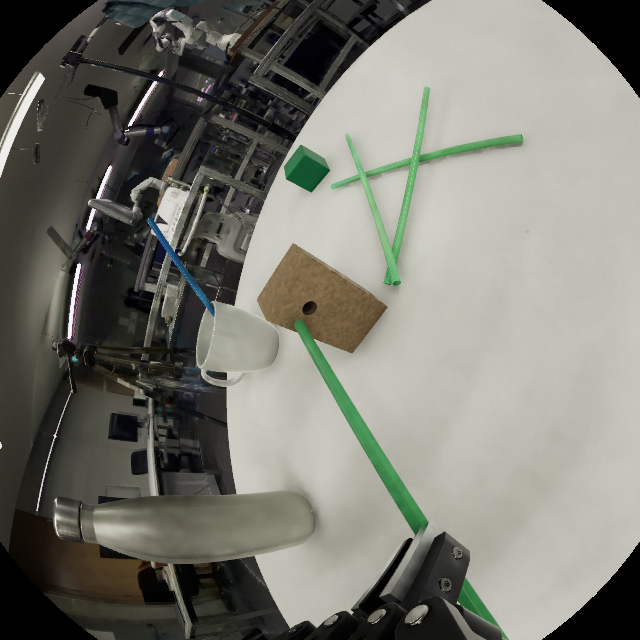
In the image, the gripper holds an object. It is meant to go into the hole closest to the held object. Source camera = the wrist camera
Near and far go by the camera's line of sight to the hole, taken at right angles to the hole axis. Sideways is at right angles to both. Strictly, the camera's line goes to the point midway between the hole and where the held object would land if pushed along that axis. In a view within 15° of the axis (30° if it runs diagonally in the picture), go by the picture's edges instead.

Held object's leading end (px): (298, 323)
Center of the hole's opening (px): (309, 308)
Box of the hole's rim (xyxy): [302, 301, 317, 315]
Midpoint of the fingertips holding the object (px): (434, 546)
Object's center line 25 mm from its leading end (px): (310, 344)
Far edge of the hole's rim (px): (313, 313)
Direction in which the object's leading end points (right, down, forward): [-0.37, -0.52, 0.78]
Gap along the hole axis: 1 mm
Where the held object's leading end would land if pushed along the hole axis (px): (298, 323)
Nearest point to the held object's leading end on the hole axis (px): (310, 308)

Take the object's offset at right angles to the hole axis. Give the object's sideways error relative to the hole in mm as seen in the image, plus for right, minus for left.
-13 mm

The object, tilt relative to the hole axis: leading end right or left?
Right

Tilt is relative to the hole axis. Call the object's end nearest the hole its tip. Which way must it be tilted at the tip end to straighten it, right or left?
left

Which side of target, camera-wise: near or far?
Far.

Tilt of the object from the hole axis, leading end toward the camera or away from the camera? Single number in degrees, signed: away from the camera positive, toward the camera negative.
2

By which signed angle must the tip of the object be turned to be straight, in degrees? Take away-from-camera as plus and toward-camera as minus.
-2°
